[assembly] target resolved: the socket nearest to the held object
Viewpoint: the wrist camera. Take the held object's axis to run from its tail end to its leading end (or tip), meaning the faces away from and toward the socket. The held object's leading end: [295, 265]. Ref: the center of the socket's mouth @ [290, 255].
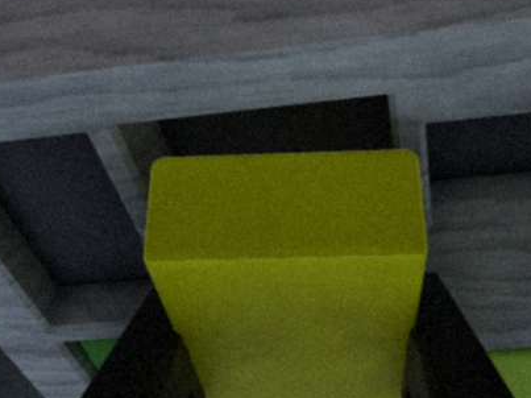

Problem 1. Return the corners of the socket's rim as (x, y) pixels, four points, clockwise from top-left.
[109, 127], [392, 95], [418, 347], [222, 361]
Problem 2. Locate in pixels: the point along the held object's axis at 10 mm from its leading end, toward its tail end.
[296, 337]
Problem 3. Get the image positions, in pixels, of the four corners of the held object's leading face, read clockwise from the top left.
[150, 152], [418, 143], [394, 341], [215, 344]
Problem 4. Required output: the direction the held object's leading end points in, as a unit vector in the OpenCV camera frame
[0.01, -0.83, 0.55]
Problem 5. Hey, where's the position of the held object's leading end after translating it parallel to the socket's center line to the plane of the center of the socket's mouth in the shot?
[295, 243]
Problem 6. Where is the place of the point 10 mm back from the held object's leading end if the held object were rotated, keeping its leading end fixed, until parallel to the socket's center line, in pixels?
[297, 333]
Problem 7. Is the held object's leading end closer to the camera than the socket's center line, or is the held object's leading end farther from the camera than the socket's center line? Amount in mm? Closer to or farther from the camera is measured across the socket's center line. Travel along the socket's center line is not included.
closer, 3 mm
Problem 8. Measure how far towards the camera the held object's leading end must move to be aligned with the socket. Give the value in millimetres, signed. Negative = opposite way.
-3
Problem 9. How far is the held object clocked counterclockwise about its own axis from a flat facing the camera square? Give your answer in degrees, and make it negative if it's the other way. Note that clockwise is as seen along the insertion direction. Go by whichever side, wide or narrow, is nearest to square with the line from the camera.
2.4
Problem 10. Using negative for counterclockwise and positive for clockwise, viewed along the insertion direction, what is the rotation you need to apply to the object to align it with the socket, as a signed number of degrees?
-5.8°
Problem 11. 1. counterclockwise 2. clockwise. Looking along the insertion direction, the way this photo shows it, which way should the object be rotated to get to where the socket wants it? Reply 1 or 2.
1
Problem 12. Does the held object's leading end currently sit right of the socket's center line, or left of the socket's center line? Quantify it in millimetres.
right, 1 mm
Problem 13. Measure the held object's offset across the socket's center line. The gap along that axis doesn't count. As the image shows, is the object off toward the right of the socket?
Yes
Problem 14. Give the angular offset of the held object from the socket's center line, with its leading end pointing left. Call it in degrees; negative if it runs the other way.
-0.2
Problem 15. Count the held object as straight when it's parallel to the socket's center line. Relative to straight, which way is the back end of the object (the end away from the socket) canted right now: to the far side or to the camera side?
Far side
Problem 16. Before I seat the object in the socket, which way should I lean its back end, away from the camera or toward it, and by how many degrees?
Toward the camera, by 6.3 degrees.
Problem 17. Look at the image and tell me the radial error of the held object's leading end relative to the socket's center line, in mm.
3 mm
